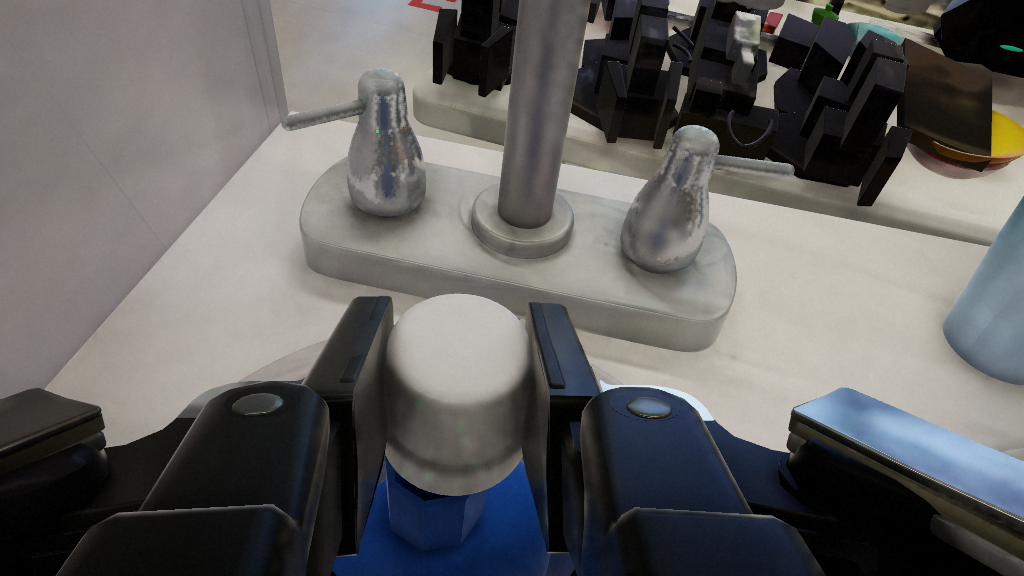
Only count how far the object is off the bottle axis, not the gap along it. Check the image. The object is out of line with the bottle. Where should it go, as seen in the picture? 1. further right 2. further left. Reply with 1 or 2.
2
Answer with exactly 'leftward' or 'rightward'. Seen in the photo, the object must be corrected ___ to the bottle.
leftward
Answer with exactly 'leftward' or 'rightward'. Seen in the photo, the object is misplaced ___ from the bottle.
rightward
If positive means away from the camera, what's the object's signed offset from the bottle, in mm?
-2.0 mm
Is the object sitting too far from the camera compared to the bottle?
No
